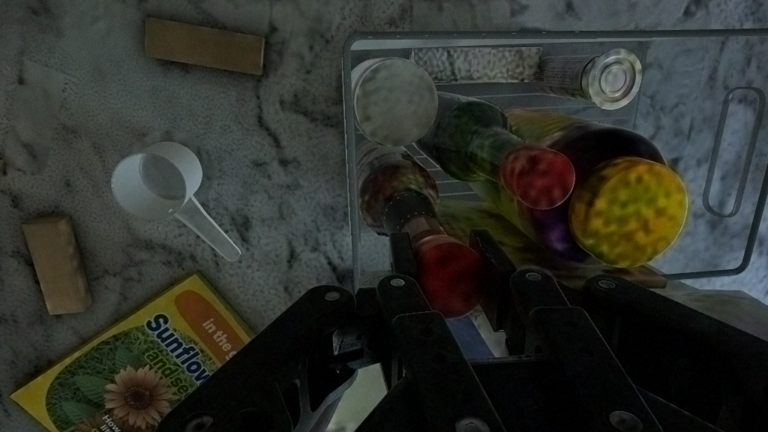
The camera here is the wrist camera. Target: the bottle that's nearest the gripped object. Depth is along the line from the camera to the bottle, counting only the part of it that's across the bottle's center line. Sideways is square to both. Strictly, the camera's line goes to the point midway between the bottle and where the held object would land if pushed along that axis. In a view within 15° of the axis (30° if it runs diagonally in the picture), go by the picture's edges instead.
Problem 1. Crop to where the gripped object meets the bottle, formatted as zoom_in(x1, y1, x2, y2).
zoom_in(360, 200, 520, 360)
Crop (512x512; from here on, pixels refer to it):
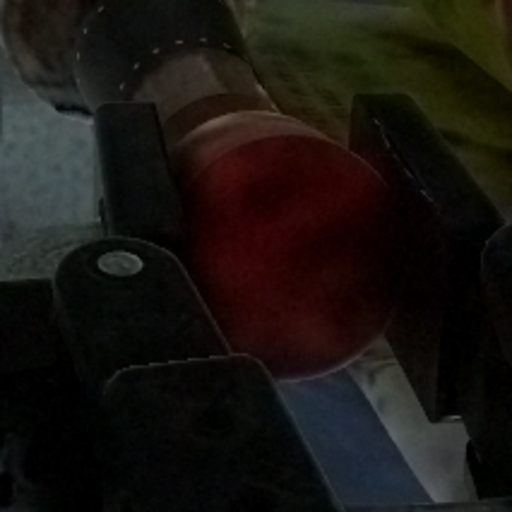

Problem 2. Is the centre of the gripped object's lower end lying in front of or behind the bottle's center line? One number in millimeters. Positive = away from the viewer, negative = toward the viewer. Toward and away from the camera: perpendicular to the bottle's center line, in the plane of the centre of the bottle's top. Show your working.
Leading end at (253, 220), bottle at (222, 167)
Gap along the axis ≈ 25.0 mm
Pushed straight on, it lands at (206, 140)
Its miss has a component of 32.4 px toward the viewer
Scale that way ≈ 6.75 px/mm
Offset = 32.4 / 6.75 = 4.8 mm
So: -4.8

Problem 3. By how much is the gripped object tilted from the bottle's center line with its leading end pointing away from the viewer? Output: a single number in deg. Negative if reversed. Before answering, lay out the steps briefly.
If it were straight, the gripped object would be seen about 29° from end-on
It's seen about 14° from end-on
Its tail end leans 29 - 14 = 15° toward the viewer, so its leading end points away from the viewer
So: 15

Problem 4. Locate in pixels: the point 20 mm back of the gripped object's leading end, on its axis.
(289, 251)

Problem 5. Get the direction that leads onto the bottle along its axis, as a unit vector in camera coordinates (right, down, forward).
[-0.14, -0.32, 0.94]

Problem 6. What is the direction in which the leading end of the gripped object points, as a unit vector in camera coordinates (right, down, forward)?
[-0.06, -0.04, 1.00]

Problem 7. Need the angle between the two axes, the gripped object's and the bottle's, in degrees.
17 degrees
